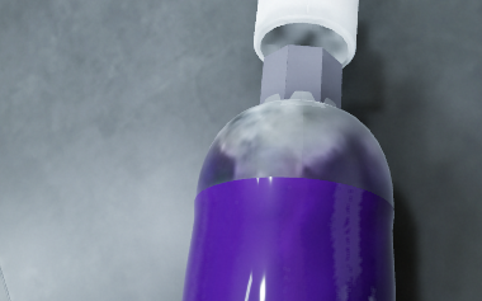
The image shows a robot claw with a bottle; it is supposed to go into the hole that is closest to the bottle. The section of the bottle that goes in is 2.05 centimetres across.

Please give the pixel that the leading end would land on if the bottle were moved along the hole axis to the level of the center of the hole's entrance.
x=302, y=56
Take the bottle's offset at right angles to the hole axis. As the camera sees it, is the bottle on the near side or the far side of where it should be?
the far side
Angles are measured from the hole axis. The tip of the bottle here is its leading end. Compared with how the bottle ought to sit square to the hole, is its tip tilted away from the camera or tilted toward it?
Away from the camera
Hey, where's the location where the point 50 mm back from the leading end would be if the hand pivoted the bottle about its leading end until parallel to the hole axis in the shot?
x=285, y=255
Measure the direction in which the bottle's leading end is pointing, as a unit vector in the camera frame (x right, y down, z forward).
[0.06, -0.95, 0.30]
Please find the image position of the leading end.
x=301, y=70
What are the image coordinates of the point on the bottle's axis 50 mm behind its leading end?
x=291, y=253
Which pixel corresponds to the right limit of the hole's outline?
x=348, y=54
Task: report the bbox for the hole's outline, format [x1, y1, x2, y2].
[260, 22, 347, 73]
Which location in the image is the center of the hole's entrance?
x=304, y=50
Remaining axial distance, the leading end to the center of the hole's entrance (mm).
4.1 mm
